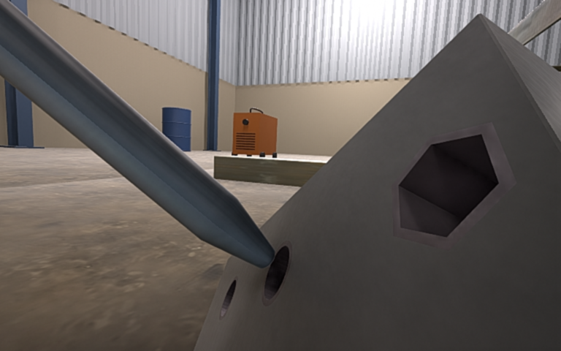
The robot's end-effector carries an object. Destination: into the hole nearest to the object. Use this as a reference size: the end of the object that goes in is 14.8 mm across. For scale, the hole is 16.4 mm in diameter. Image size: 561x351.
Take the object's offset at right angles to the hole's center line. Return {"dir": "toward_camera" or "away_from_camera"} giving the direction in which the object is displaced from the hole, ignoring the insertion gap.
{"dir": "toward_camera"}
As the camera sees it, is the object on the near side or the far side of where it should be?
the near side
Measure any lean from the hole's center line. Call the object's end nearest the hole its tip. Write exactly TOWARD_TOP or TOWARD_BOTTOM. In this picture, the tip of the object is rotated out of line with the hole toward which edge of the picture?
TOWARD_BOTTOM
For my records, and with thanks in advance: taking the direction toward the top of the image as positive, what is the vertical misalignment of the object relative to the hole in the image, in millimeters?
+2 mm
